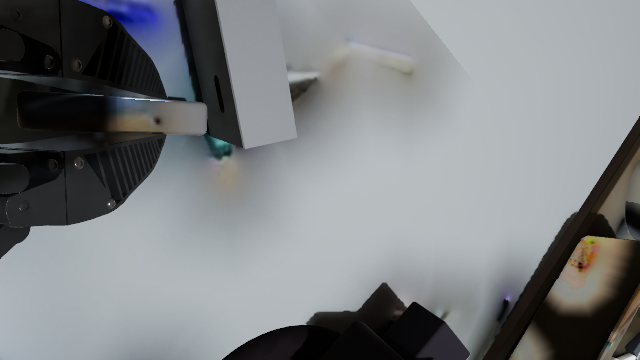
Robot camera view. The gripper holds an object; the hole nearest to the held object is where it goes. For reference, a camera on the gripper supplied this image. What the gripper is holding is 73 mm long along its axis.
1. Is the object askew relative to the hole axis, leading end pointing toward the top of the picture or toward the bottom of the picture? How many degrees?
down, 13°
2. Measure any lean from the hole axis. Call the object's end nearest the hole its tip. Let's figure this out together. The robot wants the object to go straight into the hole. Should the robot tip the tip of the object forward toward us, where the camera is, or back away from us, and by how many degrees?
Forward toward us, 6 degrees.
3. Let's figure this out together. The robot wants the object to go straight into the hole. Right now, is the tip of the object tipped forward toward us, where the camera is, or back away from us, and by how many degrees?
Back away from us, 6 degrees.
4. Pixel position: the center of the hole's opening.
(219, 94)
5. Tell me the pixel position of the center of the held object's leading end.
(206, 119)
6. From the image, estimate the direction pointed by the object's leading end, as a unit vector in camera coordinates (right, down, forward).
[0.86, -0.03, 0.51]
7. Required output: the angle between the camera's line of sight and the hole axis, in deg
78°
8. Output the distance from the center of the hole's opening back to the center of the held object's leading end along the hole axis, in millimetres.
7.1 mm
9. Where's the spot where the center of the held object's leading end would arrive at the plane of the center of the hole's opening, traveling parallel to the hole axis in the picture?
(221, 116)
